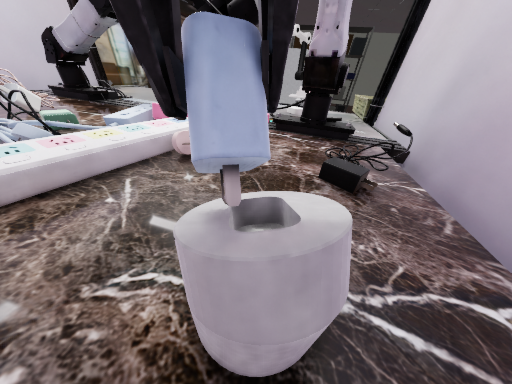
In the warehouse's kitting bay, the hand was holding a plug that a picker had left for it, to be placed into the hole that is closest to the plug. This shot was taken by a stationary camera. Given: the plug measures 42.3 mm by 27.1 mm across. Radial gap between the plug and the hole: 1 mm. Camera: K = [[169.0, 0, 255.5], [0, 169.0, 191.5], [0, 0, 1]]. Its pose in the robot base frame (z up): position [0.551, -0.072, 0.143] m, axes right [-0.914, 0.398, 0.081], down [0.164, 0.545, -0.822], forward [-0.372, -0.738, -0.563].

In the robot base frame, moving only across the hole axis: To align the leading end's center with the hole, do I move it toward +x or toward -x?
-x
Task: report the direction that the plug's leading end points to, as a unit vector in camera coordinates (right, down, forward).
[0.07, 1.00, 0.02]
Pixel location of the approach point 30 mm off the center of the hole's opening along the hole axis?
(255, 144)
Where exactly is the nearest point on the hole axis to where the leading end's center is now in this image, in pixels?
(259, 197)
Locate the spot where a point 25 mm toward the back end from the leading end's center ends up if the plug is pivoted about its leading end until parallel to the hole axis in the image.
(224, 143)
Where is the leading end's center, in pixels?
(231, 205)
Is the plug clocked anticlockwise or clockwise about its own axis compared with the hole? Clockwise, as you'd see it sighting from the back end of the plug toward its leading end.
anticlockwise
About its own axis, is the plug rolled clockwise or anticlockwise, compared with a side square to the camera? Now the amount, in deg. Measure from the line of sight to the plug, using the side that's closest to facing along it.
8° anticlockwise
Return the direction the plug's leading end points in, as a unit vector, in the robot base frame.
[0.09, 0.56, -0.82]
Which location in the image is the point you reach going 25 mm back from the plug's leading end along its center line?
(226, 145)
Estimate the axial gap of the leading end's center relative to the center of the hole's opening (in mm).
6.0
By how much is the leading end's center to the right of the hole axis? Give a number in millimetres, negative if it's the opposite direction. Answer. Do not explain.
-12.8
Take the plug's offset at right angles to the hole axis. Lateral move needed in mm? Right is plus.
12.8 mm
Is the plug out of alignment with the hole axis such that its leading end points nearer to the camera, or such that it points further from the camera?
nearer
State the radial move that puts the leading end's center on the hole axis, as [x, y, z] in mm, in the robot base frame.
[-14.6, -2.9, -1.2]
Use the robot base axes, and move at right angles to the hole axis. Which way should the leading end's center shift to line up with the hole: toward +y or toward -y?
-y
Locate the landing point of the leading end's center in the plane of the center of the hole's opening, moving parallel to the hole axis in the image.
(233, 218)
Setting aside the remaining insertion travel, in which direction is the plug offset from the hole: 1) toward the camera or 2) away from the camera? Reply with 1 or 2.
1
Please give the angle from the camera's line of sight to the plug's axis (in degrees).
85
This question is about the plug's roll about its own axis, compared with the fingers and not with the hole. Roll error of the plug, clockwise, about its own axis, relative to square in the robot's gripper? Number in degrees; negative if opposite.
-14
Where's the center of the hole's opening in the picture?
(260, 209)
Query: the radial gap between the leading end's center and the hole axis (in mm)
14.9
